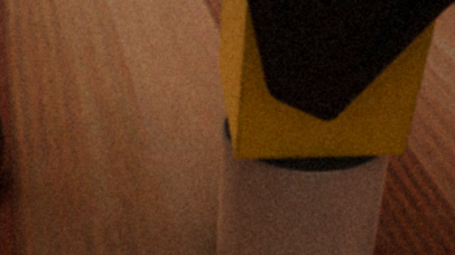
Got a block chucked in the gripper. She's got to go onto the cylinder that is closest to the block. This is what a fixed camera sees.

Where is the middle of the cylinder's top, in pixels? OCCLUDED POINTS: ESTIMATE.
[306, 127]

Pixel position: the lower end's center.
[306, 108]

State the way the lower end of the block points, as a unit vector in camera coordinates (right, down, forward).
[-0.04, 0.71, 0.70]

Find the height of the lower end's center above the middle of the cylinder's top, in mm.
2.6

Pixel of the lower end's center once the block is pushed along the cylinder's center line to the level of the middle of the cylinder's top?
[305, 121]

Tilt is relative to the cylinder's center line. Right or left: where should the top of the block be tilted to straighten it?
left

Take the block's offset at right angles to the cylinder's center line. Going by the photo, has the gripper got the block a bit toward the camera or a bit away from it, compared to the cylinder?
A bit away from the camera, 2.3 mm.

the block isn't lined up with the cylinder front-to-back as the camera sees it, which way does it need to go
forward, toward the camera

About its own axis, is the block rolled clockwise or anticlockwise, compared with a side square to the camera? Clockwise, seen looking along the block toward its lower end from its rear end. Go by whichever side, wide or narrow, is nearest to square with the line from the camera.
Anticlockwise

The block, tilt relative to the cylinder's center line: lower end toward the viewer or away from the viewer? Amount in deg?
9° away

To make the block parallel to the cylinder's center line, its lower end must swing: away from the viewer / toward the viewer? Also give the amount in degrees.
9° toward
